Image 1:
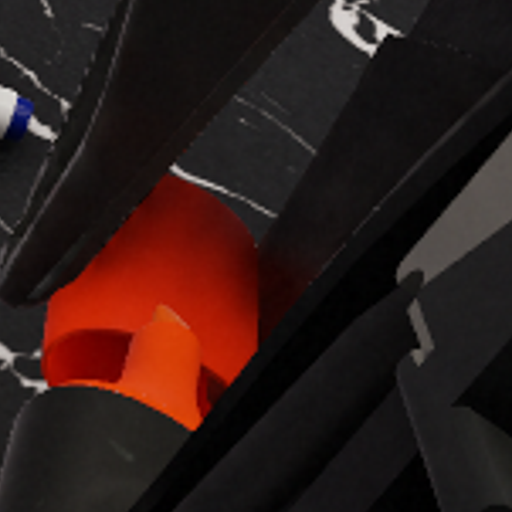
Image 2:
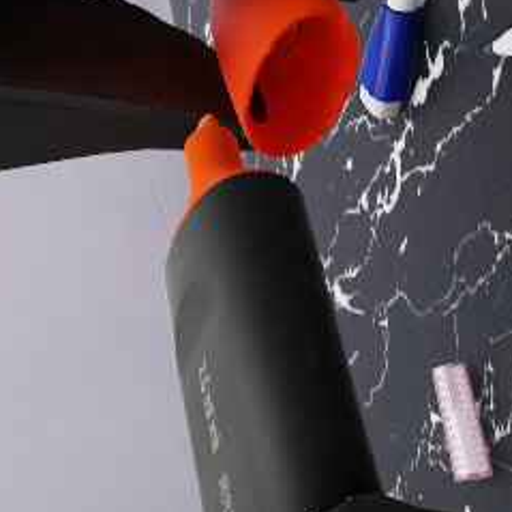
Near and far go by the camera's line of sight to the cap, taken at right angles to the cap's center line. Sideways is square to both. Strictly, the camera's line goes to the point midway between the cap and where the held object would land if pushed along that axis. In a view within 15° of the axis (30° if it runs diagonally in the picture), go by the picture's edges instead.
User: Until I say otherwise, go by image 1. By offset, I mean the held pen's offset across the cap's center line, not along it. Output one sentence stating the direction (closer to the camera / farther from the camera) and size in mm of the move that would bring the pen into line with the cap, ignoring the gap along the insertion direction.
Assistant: Move it 16 mm farther from the camera.
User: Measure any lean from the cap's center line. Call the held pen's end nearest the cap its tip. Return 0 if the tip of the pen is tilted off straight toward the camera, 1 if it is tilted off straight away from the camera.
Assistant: 1
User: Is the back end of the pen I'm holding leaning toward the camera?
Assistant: Yes.
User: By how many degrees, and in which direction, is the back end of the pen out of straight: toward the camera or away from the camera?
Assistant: 5°, toward the camera
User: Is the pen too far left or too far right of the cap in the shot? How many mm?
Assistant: Right, 2 mm
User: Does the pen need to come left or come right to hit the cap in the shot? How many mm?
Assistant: Left, 2 mm
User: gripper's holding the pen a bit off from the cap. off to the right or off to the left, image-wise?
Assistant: to the right
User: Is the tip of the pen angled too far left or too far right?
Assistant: Too far right
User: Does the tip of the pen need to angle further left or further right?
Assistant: Further left
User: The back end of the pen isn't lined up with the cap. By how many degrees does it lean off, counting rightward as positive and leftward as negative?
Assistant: -3°
